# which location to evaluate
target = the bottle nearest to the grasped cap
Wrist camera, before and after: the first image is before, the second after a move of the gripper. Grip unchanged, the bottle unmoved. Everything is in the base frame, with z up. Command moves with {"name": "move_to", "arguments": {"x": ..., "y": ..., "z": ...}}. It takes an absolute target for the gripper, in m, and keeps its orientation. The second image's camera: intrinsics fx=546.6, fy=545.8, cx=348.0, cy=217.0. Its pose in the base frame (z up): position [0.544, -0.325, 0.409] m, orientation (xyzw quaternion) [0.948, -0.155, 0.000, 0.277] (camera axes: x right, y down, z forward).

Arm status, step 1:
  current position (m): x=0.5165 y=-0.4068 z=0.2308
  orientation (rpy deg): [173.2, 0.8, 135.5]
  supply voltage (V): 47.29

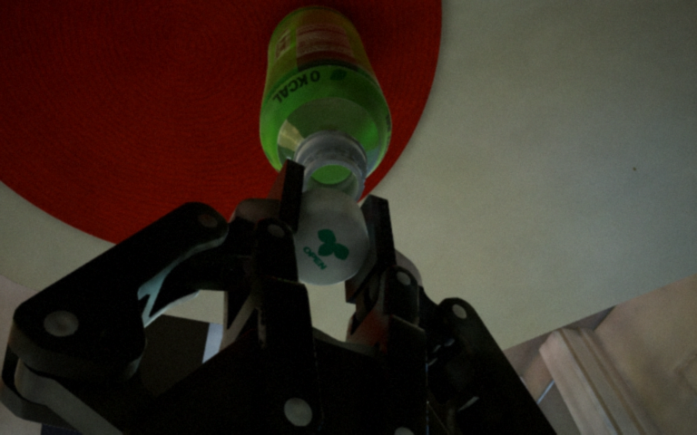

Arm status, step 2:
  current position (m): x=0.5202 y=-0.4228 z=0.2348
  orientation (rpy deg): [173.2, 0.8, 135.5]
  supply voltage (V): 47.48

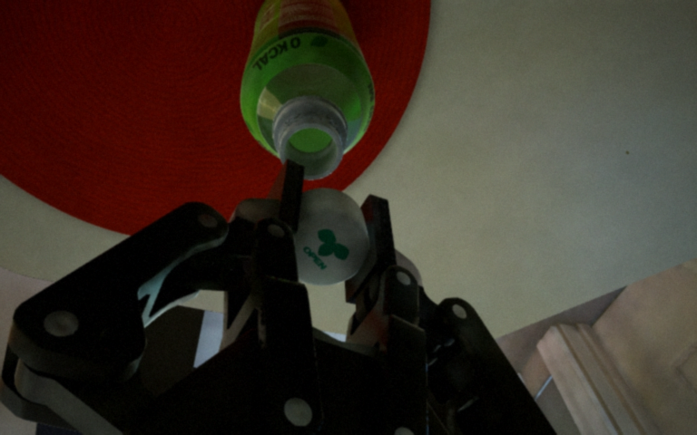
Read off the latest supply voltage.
47.48 V

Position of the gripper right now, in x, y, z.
x=0.5202 y=-0.4228 z=0.2348

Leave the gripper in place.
{"name": "move_to", "arguments": {"x": 0.5202, "y": -0.4228, "z": 0.2348}}

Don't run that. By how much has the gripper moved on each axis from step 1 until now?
x=0.0037 y=-0.0160 z=0.0040
